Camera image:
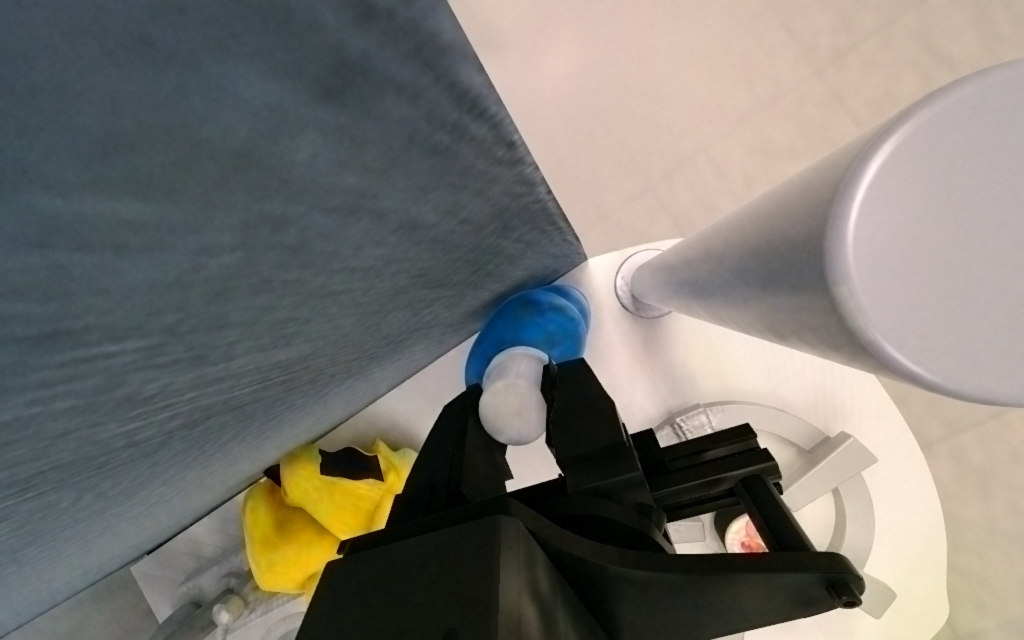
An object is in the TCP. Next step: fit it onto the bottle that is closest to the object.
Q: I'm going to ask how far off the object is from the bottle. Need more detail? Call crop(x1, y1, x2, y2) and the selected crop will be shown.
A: crop(440, 320, 580, 460)
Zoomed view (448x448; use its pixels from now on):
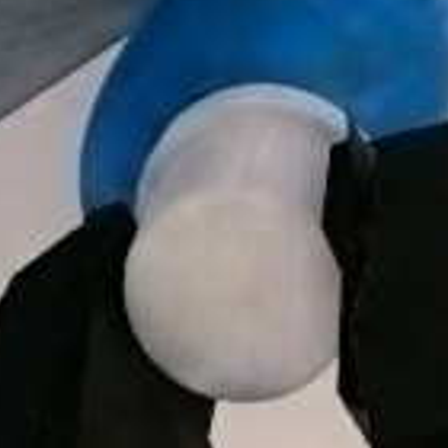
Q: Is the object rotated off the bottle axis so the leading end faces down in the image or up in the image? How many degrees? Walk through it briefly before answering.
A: Leading end at (266,201)
20 mm back along its center line: (241,282)
If it were straight, that would be at (223,254)
The difference has a component of 27.2 px down in the image
At about 11.22 px/mm, that's 27.2 / 11.22 = 2.4 mm
Its tail end leans asin(2.4 / 20) = 7° that way, so its leading end points up in the image
=> Up, 7°
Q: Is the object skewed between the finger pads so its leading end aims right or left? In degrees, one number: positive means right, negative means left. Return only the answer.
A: -1
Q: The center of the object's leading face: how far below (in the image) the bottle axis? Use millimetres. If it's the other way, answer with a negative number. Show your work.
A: Leading end at (266,201), bottle at (215,160)
Gap along the axis ≈ 3.4 mm
Pushed straight on, it lands at (272,193)
Its miss has a component of 30.1 px down in the image
Scale that way ≈ 9.23 px/mm
Offset = 30.1 / 9.23 = 3.3 mm
=> +3.3
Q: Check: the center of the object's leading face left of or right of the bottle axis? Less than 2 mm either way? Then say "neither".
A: Right
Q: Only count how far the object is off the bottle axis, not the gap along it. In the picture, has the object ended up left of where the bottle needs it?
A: No
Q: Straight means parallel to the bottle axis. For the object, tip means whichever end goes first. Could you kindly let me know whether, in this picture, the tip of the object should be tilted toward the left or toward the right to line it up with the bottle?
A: The tip should be tilted toward the right.
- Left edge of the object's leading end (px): (145,198)
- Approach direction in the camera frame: [0.22, -0.07, 0.97]
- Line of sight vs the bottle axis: 18°
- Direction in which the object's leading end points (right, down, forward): [0.14, -0.19, 0.97]
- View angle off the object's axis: 22°
